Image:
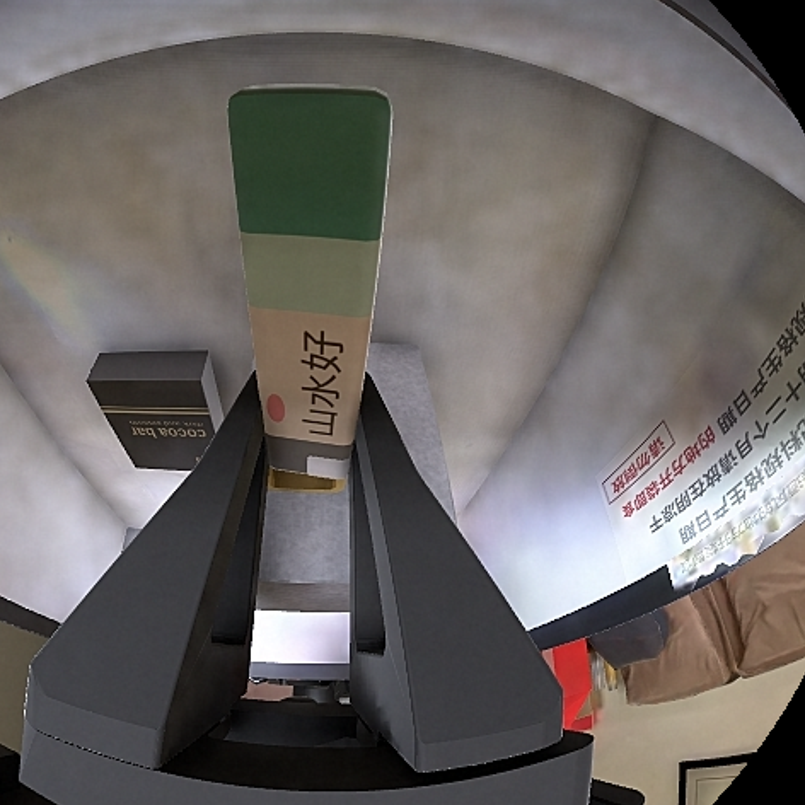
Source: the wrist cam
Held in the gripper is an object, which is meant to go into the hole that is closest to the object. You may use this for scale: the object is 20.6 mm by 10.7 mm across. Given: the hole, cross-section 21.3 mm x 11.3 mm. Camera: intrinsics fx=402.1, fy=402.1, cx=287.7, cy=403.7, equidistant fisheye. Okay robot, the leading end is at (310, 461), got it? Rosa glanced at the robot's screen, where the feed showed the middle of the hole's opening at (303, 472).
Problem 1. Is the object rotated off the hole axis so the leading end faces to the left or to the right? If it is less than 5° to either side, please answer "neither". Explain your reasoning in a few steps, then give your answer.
Leading end at (310, 461)
50 mm back along its center line: (312, 295)
If it were straight, that would be at (313, 296)
The difference has a component of 1.2 px to the left
At about 6.14 px/mm, that's 1.2 / 6.14 = 0.2 mm
Its back end leans asin(0.2 / 50) = 0° that way
=> neither
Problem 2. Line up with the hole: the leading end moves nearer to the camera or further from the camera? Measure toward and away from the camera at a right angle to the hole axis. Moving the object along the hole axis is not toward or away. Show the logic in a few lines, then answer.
Leading end at (310, 461), hole at (303, 472)
Gap along the axis ≈ 17.0 mm
Pushed straight in, it lands at (309, 492)
Its miss has a component of 19.8 px nearer to the camera
Scale that way ≈ 2.95 px/mm
Offset = 19.8 / 2.95 = 6.7 mm
=> Further
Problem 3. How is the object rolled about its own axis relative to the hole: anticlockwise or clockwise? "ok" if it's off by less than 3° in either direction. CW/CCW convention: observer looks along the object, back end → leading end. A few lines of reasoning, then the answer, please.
Across its leading end, its midline runs from (272, 456) to (348, 467)
Matched to the hole, that would run from (272, 461) to (348, 462)
So it's rolled about 9° clockwise
=> Clockwise
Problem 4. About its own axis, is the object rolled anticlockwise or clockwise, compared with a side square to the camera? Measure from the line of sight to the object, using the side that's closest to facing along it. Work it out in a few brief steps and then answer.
Across its leading end, its midline runs from (272, 456) to (348, 467)
Square to the camera, that would run from (272, 461) to (348, 462)
So it's rolled about 9° clockwise
=> Clockwise
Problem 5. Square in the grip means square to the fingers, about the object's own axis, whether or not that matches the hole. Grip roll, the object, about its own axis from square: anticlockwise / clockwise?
Clockwise
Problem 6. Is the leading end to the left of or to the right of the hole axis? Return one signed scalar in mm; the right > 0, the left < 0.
1.8
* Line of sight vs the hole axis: 30°
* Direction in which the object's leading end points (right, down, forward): [0.03, 0.65, 0.76]
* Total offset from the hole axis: 7.0 mm
